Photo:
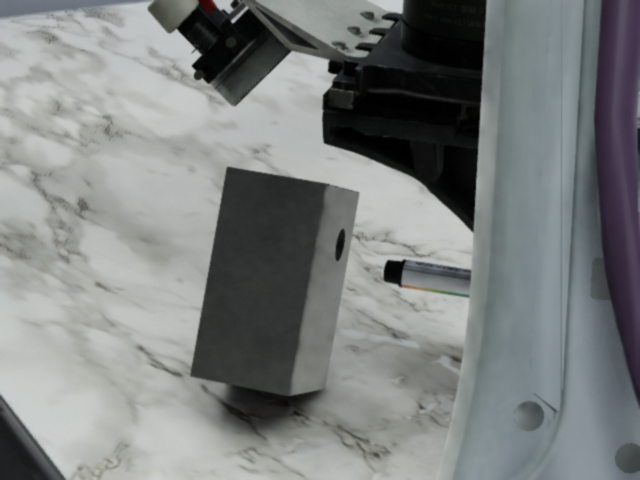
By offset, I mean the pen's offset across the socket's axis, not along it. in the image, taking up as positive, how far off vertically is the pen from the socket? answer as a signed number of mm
-6.8 mm

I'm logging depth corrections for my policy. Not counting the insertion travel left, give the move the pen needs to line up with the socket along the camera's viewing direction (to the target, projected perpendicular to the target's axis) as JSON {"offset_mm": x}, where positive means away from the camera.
{"offset_mm": -3.1}
